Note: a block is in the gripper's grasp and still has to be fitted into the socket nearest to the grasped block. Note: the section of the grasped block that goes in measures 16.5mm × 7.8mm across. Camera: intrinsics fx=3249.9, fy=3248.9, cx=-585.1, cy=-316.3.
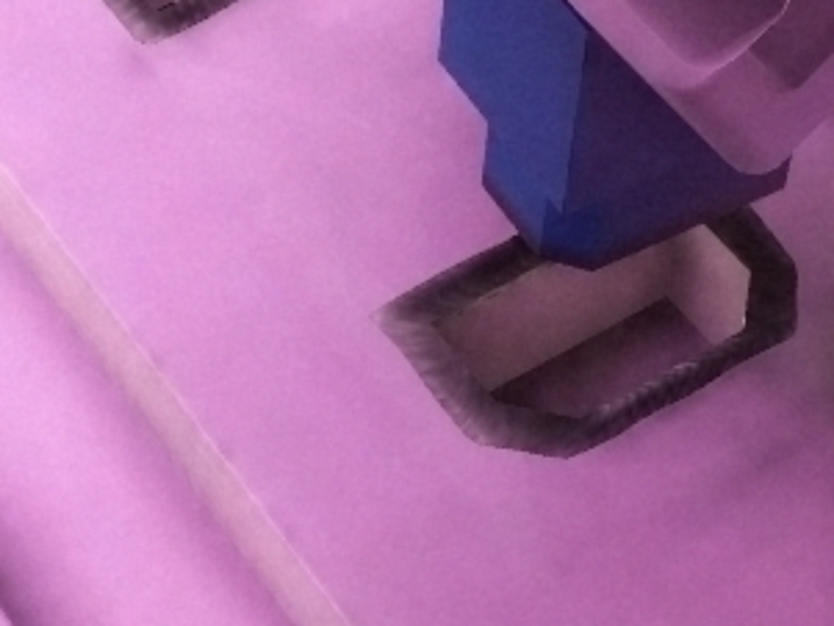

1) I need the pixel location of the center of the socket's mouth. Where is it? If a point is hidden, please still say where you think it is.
(607, 314)

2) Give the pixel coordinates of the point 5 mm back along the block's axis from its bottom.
(655, 126)

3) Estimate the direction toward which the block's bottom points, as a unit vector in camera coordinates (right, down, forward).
[0.16, 0.70, 0.70]

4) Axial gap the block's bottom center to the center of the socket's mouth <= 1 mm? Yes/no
No

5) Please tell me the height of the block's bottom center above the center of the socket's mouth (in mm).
12

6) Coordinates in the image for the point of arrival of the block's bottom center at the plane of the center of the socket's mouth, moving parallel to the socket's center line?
(633, 297)

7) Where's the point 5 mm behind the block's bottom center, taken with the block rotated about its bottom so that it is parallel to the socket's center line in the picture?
(652, 127)

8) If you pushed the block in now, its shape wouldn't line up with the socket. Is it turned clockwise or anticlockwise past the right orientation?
It's turned clockwise past it.

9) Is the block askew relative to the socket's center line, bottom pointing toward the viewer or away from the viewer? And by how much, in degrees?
0.9° toward

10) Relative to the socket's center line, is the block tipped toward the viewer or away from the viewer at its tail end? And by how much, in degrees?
0.9° away

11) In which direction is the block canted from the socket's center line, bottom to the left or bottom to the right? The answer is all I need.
Left

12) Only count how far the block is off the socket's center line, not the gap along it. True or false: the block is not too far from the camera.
False

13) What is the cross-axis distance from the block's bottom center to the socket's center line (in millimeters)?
2
